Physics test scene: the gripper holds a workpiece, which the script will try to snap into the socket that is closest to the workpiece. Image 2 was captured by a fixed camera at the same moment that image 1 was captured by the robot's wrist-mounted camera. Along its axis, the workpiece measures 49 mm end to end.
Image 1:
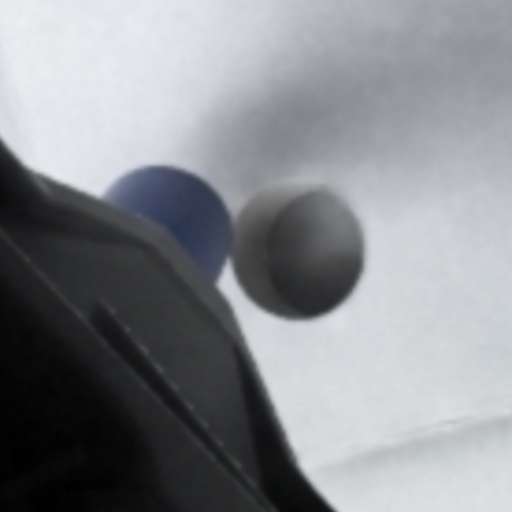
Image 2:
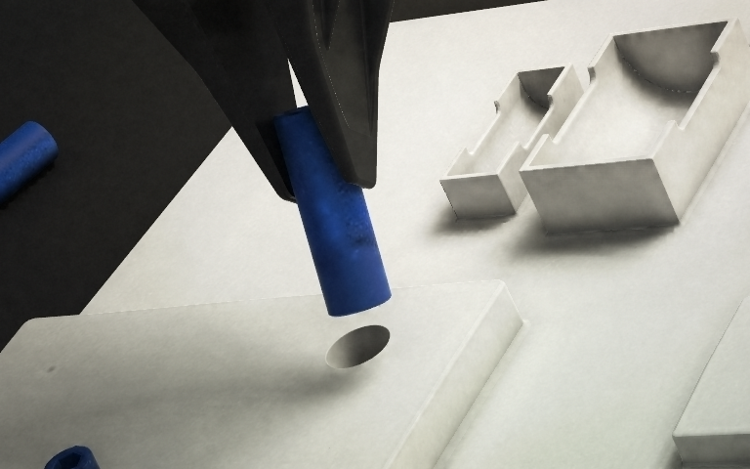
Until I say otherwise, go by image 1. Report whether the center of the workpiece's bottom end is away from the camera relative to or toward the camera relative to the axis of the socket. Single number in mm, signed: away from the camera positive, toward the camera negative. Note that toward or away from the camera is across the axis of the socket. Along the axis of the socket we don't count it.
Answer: 11.2
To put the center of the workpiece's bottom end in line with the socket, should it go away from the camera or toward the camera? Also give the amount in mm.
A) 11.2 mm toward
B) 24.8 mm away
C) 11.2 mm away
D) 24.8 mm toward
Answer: A
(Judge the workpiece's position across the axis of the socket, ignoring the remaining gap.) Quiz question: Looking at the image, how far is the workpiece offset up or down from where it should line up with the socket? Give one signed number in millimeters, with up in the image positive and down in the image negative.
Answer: +0.7 mm
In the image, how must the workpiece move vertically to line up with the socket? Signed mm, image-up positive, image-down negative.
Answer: -0.7 mm
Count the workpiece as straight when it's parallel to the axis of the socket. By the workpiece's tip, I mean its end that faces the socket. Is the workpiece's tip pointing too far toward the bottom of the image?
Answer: No
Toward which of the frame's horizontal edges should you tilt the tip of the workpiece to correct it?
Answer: Toward the bottom edge
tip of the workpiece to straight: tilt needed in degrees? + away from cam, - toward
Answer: -13°
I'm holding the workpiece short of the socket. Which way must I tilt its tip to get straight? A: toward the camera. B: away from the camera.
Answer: A
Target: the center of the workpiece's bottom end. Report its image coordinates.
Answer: (162, 230)
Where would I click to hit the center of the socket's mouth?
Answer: (296, 249)
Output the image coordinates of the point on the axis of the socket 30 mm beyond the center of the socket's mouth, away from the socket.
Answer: (208, 241)
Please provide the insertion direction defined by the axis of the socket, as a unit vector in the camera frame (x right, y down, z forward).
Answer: [0.40, 0.02, 0.92]
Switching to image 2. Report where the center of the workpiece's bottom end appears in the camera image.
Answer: (360, 307)
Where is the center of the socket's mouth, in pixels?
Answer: (357, 346)
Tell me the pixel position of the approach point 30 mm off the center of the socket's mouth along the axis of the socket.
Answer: (309, 245)
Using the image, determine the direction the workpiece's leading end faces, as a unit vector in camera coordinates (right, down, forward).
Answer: [0.27, 0.96, 0.12]
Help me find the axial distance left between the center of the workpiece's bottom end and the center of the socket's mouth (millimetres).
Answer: 14.6 mm
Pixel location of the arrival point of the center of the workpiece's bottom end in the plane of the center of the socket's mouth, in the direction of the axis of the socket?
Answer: (384, 356)
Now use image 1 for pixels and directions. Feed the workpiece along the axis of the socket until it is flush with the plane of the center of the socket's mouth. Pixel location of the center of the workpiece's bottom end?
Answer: (208, 235)
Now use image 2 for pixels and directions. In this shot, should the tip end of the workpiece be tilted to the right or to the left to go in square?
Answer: It should be tilted to the right.
